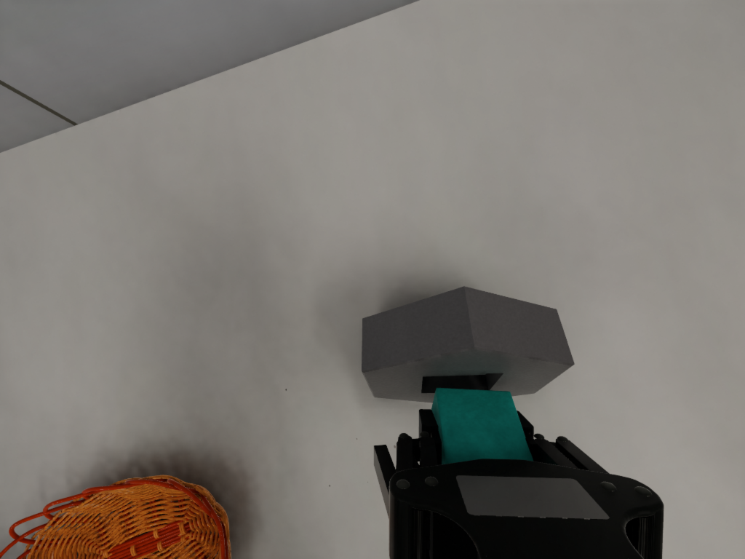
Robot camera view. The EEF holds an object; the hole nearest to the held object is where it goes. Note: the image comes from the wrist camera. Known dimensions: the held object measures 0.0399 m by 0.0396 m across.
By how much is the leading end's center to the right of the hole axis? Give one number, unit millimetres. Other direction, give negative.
+2.3
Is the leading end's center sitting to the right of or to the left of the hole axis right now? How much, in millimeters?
2.3 mm right
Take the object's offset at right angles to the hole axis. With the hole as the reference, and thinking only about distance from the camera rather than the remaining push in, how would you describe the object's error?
Further from the camera than the target
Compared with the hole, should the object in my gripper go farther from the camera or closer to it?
It should go closer to the camera.
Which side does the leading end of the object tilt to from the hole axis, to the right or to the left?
Left
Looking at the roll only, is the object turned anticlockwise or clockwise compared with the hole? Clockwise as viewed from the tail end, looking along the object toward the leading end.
Clockwise
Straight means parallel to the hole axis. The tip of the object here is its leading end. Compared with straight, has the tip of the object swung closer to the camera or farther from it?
farther
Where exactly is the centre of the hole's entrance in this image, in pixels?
(458, 384)
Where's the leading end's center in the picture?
(466, 409)
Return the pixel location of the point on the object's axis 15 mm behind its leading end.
(471, 435)
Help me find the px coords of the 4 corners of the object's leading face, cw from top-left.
(435, 386), (510, 390), (492, 429), (427, 426)
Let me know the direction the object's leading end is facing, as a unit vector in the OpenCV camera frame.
[0.04, -0.60, 0.80]
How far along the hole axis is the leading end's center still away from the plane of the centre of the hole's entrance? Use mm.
12.3 mm
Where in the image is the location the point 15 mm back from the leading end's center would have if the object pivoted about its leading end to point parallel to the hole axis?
(470, 438)
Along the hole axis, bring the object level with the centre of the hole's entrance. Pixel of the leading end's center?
(463, 387)
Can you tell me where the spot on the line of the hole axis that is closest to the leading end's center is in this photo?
(461, 406)
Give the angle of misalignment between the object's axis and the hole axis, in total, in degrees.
22
